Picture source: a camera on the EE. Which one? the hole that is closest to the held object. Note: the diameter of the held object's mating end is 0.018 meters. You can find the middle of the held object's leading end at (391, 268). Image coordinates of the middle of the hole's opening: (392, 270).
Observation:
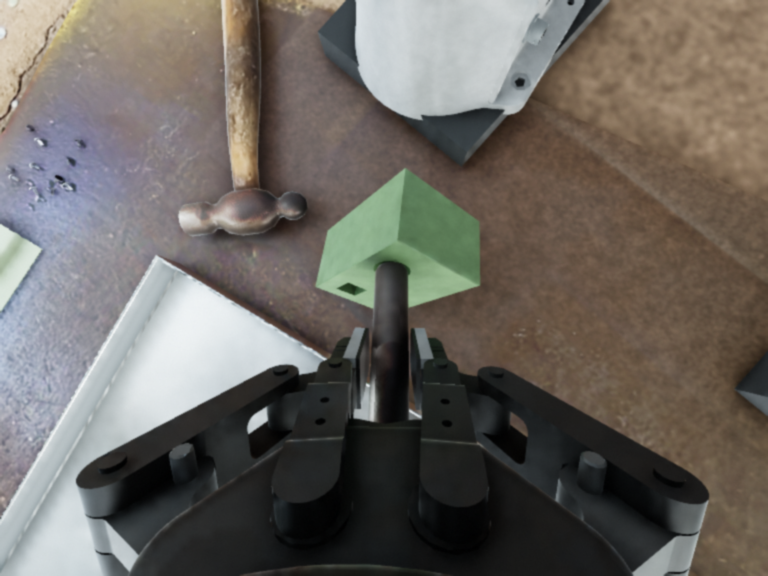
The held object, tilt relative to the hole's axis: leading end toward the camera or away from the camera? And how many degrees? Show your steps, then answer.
If it were straight, the held object would be seen about 62° from end-on
It's seen about 63° from end-on
Its rear end leans 63 - 62 = 1° away from the camera, so its leading end points toward the camera
Answer: 1° toward
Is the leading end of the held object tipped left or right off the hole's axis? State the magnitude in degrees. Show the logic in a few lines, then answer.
Leading end at (391, 268)
50 mm back along its center line: (389, 360)
If it were straight, that would be at (381, 359)
The difference has a component of 8.6 px right
At about 2.07 px/mm, that's 8.6 / 2.07 = 4.2 mm
Its rear end leans asin(4.2 / 50) = 5° that way, so its leading end points left
Answer: 5° left
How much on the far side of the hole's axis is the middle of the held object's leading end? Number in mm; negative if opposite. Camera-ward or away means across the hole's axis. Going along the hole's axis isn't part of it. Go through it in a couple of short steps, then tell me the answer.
Leading end at (391, 268), hole at (392, 270)
Gap along the axis ≈ 0.9 mm
Pushed straight in, it lands at (391, 266)
Its miss has a component of 3.5 px toward the camera
Scale that way ≈ 0.84 px/mm
Offset = 3.5 / 0.84 = 4.2 mm
Answer: -4.2
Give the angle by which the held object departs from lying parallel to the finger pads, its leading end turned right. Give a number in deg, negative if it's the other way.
+1
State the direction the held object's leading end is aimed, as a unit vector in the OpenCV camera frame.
[0.03, -0.92, 0.40]
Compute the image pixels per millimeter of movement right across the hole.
1.8
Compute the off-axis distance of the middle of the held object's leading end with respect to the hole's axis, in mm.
4.2
